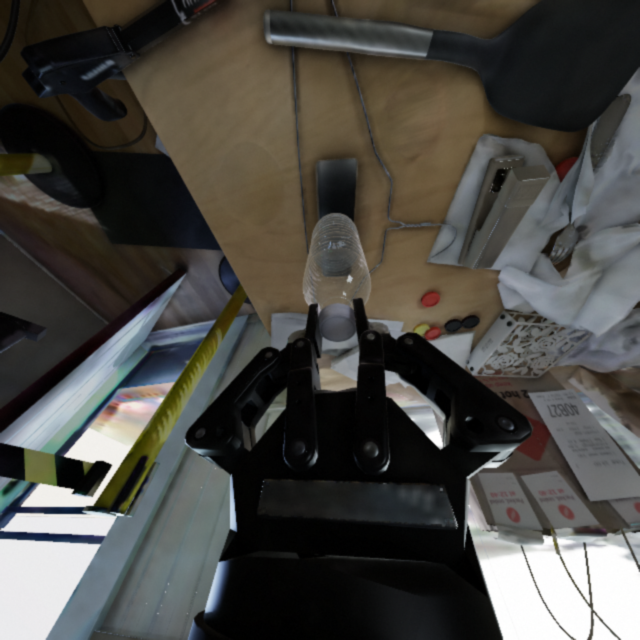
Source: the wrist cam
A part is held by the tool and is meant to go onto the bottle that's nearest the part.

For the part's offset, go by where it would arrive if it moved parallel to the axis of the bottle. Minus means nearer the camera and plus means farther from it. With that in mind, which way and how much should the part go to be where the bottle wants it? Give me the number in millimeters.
+1.5 mm
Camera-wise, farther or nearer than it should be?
Nearer
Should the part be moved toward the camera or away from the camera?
away from the camera
